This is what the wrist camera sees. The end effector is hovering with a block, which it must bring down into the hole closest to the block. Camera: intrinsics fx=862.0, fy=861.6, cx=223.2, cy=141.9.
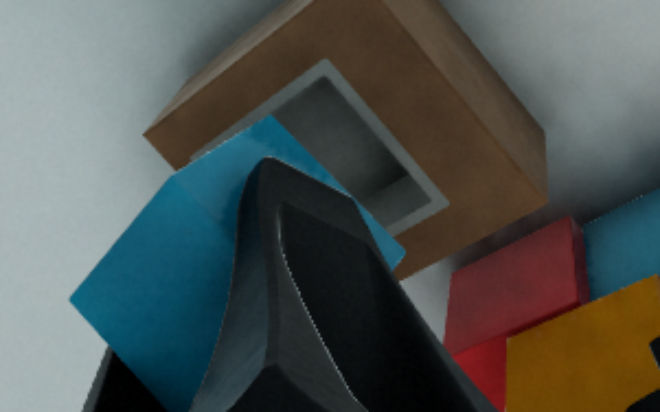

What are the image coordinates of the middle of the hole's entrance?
(314, 180)

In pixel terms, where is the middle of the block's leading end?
(282, 236)

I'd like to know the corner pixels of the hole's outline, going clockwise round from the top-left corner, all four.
(204, 160), (324, 73), (433, 201), (306, 273)

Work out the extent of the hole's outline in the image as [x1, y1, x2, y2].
[204, 73, 433, 273]

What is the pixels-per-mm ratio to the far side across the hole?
3.4

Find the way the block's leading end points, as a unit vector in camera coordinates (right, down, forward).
[0.48, -0.30, 0.83]

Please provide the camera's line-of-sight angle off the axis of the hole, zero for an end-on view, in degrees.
32.1

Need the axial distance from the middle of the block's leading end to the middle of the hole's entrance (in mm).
30.1

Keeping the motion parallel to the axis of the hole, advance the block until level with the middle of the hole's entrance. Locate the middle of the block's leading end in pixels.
(310, 169)

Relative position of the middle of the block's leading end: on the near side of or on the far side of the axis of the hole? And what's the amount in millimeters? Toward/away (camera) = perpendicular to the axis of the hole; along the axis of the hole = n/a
2.4 mm to the near side

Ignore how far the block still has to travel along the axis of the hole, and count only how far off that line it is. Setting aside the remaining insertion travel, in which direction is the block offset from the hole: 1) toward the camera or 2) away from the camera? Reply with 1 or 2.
1

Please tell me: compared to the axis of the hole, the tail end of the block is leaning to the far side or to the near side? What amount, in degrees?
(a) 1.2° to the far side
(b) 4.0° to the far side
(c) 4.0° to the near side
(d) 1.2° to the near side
c

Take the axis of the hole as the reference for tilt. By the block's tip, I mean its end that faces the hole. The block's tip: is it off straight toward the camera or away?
Away, by 4.0°.

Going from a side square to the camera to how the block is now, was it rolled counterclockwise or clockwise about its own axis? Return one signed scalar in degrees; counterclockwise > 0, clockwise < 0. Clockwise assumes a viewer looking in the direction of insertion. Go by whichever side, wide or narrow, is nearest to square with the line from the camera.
1.9

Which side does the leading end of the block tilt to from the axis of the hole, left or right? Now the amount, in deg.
13.7° right

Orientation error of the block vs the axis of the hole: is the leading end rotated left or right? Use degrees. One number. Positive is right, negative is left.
13.7

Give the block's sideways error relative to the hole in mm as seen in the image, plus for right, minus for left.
-2.0 mm

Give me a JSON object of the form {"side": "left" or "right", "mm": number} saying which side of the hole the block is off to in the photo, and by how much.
{"side": "left", "mm": 2.0}

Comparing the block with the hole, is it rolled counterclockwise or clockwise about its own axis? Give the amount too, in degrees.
11.6° counterclockwise

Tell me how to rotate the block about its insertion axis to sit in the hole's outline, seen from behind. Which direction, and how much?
Clockwise, 11.6 degrees
